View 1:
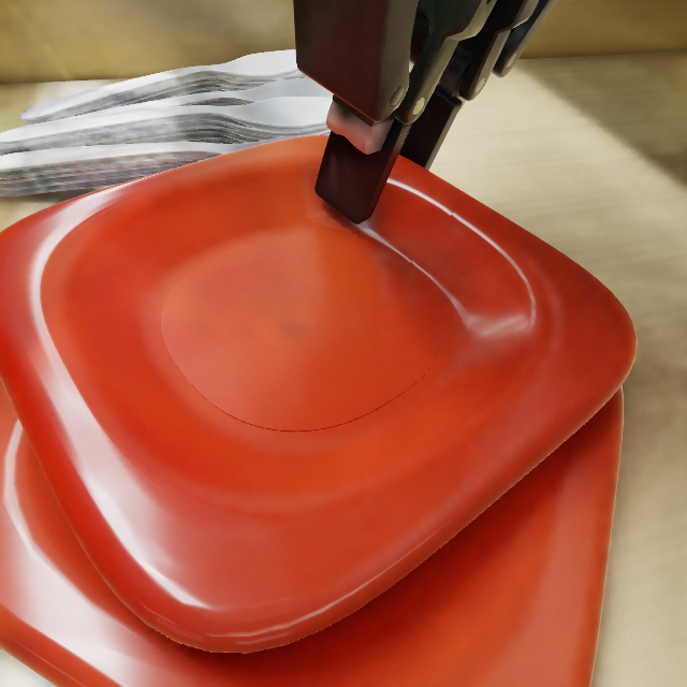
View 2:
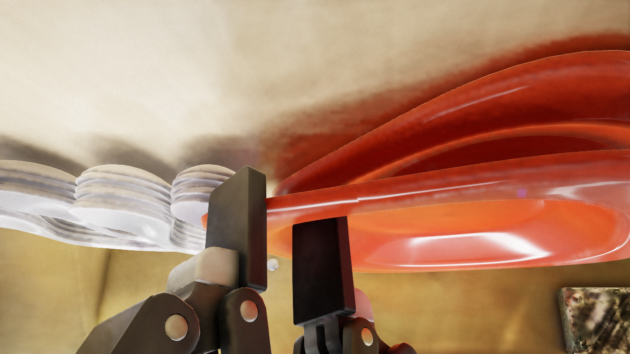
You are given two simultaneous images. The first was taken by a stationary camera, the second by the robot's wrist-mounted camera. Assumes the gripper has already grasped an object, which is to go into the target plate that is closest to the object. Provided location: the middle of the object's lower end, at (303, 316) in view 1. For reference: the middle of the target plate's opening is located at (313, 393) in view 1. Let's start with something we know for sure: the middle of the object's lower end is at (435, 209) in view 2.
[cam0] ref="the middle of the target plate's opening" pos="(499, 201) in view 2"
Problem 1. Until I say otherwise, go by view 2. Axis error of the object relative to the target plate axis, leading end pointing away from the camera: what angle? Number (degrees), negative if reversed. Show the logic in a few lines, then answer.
If it were straight, the object would be seen about 75° from end-on
It's seen about 75° from end-on
Its tail end leans 75 - 75 = 0°
Answer: 0

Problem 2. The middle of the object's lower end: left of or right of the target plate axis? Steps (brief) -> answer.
Leading end at (435, 209), target plate at (499, 201)
Gap along the axis ≈ 3.8 mm
Pushed straight in, it lands at (435, 200)
Its miss has a component of 63.8 px left
Scale that way ≈ 2.59 px/mm
Offset = 63.8 / 2.59 = 24.6 mm
Answer: Left
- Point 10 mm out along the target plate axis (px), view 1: (314, 369)
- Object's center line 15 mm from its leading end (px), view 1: (304, 277)
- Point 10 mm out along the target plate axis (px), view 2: (502, 225)
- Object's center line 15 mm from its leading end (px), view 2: (438, 246)
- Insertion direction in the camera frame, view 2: [0.02, -0.94, 0.33]
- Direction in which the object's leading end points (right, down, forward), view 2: [0.02, -0.94, 0.33]
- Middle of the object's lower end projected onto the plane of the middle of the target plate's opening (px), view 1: (303, 325)

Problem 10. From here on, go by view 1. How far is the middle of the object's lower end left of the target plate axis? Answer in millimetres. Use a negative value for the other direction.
3.3

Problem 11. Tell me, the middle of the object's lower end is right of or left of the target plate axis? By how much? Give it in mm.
Left, 3.3 mm
